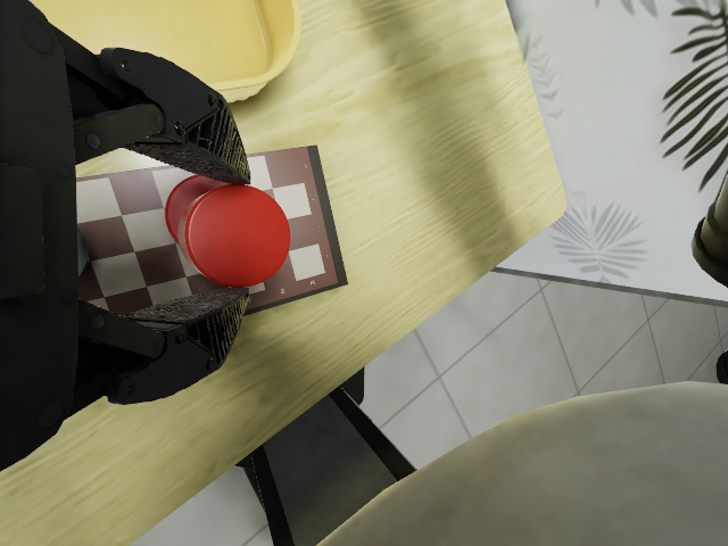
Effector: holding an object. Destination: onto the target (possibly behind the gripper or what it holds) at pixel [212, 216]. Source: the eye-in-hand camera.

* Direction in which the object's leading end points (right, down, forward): [-0.54, -0.10, 0.84]

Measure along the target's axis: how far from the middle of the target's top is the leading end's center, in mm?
Can't tell exactly when looking along the axis: about 0 to 23 mm. A side view would settle it.

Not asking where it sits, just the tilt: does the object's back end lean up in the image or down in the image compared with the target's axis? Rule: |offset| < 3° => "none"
none
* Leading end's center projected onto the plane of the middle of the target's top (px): (224,235)
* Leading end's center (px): (227,235)

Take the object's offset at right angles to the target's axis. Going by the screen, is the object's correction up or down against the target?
The correction is up on the screen.

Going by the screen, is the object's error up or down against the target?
The error is down on the screen.
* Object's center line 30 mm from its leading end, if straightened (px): (231,237)

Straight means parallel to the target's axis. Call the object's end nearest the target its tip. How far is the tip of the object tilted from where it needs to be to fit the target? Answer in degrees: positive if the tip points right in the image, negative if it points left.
-8°

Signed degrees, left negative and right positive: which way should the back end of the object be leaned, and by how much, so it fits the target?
-8°
